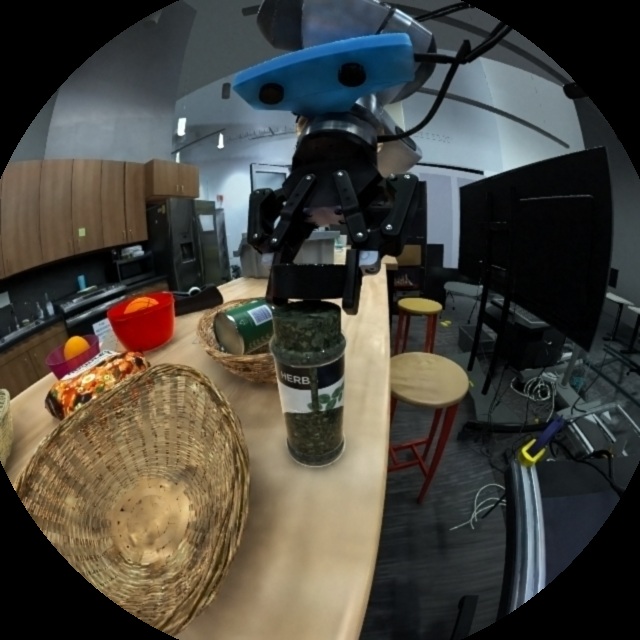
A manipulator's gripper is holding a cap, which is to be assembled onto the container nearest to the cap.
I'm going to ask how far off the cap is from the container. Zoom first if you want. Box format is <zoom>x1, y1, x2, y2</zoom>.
<zoom>250, 220, 380, 350</zoom>
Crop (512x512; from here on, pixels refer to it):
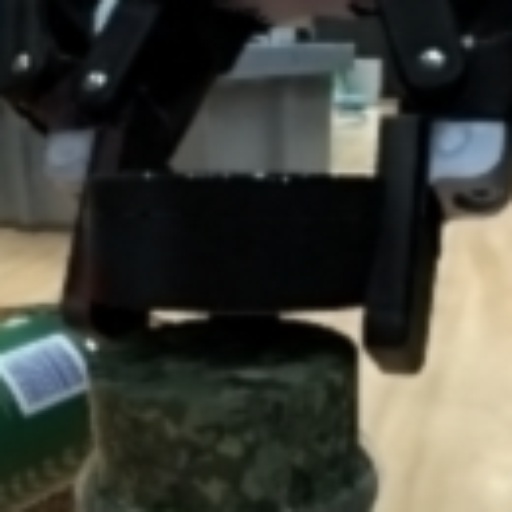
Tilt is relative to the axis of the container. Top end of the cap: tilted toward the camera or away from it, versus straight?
Away
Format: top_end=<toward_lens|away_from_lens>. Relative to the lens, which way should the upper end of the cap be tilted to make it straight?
top_end=toward_lens
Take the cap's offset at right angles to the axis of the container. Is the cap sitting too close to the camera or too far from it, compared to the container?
Too far
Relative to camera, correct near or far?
Near
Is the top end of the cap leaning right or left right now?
Right
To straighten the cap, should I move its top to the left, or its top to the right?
Top to the left
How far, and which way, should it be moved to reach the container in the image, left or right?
3 mm left
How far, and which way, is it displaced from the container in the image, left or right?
3 mm right
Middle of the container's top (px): (221, 353)
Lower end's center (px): (238, 294)
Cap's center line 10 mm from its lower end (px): (239, 232)
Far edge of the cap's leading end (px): (235, 278)
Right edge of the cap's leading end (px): (389, 295)
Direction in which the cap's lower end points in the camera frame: [-0.01, 0.98, 0.22]
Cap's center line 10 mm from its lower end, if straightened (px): (235, 234)
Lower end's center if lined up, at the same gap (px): (219, 319)
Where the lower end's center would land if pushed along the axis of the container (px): (240, 325)
